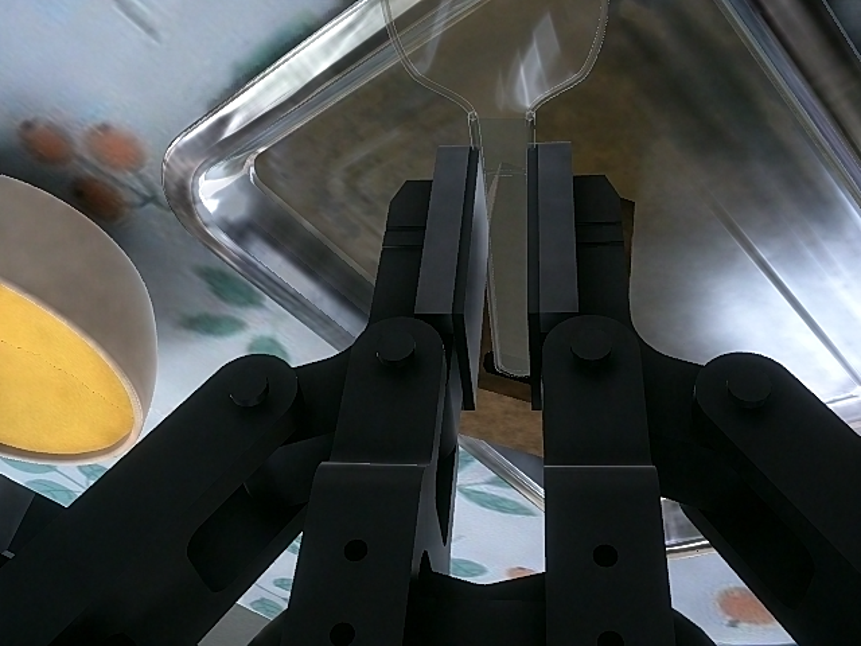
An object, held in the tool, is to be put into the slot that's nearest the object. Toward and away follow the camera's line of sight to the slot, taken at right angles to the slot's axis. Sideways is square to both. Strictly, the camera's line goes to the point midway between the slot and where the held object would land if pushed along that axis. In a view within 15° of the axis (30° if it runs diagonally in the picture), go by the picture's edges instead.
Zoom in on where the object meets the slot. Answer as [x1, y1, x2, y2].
[480, 260, 660, 440]
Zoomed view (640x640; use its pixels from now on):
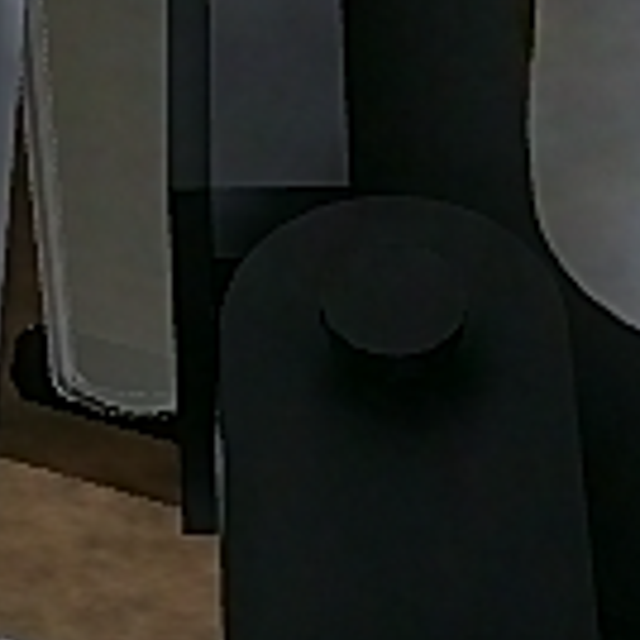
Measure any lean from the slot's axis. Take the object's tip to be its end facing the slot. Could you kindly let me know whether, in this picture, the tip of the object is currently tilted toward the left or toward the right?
The tip is tilted toward the right.
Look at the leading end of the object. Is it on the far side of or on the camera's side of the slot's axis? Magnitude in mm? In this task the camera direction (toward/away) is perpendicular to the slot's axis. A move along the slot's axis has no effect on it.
Camera's side, 3.1 mm
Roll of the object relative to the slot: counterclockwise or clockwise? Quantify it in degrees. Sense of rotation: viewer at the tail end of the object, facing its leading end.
Counterclockwise, 5°
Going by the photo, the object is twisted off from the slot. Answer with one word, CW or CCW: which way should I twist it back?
CW
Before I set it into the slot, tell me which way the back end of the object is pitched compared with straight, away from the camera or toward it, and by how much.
Toward the camera by 14°
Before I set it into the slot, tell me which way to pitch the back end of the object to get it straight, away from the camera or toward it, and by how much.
Away from the camera by 14°
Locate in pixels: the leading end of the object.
(142, 410)
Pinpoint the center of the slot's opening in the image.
(126, 386)
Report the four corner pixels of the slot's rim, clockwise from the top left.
(20, 315), (244, 379), (234, 459), (6, 395)
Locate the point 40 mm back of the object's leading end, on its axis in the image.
(118, 69)
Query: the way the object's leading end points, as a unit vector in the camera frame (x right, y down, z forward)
[0.11, 0.50, 0.86]
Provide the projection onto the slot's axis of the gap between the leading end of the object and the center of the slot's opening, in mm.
2.7 mm
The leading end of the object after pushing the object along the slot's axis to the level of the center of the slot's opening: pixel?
(129, 432)
